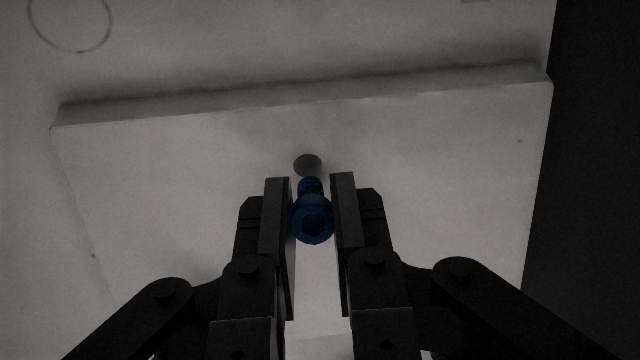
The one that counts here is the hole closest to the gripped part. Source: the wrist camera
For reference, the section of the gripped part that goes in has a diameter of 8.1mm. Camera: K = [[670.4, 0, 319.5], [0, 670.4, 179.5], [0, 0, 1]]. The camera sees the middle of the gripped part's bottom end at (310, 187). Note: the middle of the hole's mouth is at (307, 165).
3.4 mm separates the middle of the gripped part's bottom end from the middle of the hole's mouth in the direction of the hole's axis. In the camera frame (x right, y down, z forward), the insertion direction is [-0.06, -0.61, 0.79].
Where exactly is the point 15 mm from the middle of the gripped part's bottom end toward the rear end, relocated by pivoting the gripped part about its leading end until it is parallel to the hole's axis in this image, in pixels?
(312, 218)
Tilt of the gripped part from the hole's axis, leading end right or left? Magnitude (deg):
0°
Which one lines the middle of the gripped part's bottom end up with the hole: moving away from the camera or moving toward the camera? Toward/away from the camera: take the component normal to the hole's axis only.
toward
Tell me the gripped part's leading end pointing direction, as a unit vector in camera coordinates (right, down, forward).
[-0.05, -0.36, 0.93]
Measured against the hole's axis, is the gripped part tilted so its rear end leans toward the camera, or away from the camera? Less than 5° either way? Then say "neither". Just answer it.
toward
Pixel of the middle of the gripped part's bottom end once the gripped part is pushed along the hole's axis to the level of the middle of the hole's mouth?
(309, 180)
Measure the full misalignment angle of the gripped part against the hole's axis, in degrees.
17
